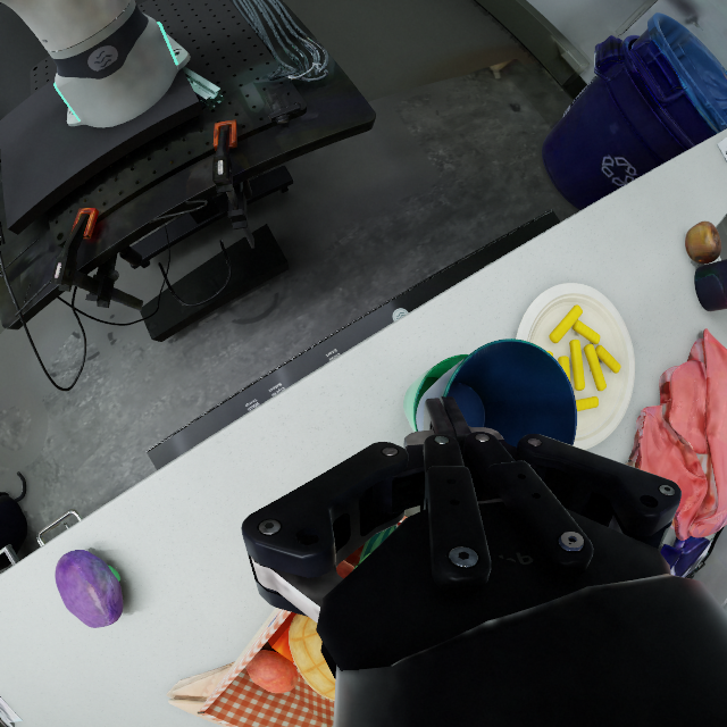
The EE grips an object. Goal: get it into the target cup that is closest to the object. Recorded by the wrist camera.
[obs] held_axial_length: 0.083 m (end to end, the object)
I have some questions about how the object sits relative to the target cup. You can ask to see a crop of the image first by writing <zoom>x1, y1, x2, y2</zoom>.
<zoom>340, 290, 570, 520</zoom>
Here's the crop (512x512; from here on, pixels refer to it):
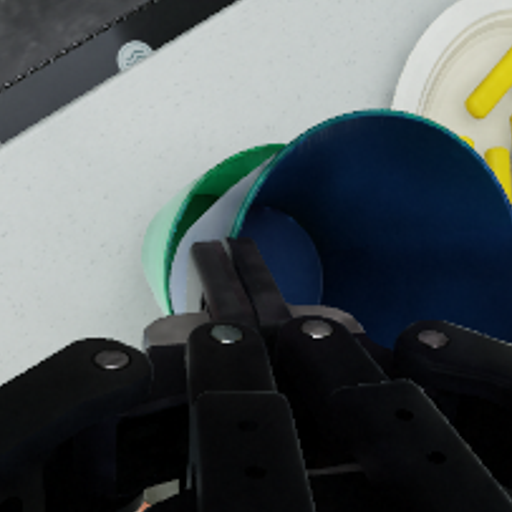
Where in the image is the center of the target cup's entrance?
(283, 268)
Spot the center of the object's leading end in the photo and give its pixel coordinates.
(249, 283)
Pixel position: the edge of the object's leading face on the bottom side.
(231, 365)
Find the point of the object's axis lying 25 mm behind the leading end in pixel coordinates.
(282, 285)
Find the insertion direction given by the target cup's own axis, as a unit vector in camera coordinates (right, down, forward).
[-0.14, 0.04, 0.99]
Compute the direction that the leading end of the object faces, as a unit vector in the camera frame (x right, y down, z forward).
[-0.15, 0.11, 0.98]
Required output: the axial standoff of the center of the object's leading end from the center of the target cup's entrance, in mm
3.6 mm
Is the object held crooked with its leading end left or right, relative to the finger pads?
Left
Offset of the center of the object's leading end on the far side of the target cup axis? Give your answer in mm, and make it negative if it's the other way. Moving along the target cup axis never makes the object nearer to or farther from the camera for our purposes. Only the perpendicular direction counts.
-11.9
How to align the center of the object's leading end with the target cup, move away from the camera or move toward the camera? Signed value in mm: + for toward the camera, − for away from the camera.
-11.9
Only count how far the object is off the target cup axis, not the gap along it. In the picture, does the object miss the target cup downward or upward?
It misses downward in the picture.
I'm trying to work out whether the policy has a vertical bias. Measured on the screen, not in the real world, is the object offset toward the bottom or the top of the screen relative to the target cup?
Bottom
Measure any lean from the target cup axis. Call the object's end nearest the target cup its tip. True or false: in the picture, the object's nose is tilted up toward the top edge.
False
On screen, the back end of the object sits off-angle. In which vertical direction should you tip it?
Down
